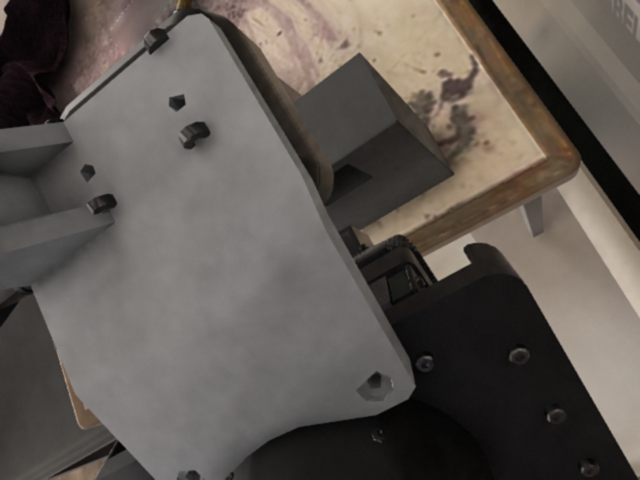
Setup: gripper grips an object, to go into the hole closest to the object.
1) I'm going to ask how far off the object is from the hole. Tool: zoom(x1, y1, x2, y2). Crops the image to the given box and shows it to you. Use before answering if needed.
zoom(190, 130, 380, 320)
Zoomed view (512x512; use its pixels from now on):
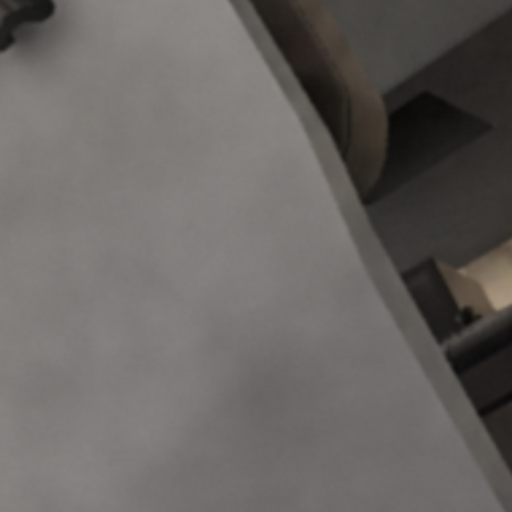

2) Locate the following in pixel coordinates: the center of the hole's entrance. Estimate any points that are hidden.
(395, 153)

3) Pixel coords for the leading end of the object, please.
(389, 306)

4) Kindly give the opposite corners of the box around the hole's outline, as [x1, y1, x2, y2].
[287, 90, 495, 205]

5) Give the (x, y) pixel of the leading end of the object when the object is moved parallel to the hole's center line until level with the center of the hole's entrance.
(331, 182)

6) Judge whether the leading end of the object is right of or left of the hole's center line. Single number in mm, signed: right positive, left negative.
-11.3

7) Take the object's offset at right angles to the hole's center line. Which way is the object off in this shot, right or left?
It's off to the left.

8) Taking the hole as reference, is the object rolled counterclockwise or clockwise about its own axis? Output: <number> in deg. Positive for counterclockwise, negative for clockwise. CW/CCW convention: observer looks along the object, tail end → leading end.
-8

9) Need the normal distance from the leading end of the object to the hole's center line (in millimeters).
11.3 mm
